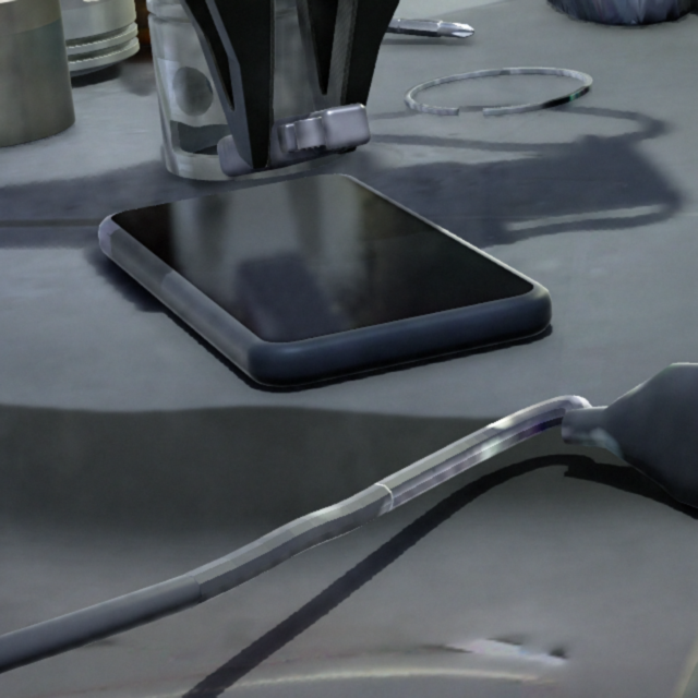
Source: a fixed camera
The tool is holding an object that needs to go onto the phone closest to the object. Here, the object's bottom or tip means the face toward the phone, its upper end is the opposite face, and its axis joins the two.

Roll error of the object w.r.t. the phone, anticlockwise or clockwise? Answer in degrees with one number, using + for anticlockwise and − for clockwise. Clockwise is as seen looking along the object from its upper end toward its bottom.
-1
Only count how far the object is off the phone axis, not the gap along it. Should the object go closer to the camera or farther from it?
Closer
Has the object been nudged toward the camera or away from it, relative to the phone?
Away from it
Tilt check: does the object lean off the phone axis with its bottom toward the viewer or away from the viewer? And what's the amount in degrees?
15° toward
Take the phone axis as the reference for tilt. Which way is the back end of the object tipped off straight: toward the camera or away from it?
The back end is tipped away from the camera.
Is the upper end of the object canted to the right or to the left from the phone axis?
left
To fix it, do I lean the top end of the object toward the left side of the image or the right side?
Right side
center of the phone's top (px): [307, 249]
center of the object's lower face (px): [294, 162]
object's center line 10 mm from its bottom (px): [287, 124]
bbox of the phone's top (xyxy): [92, 167, 559, 351]
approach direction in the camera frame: [0.10, 0.95, 0.31]
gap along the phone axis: 0.0218 m
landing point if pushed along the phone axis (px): [303, 243]
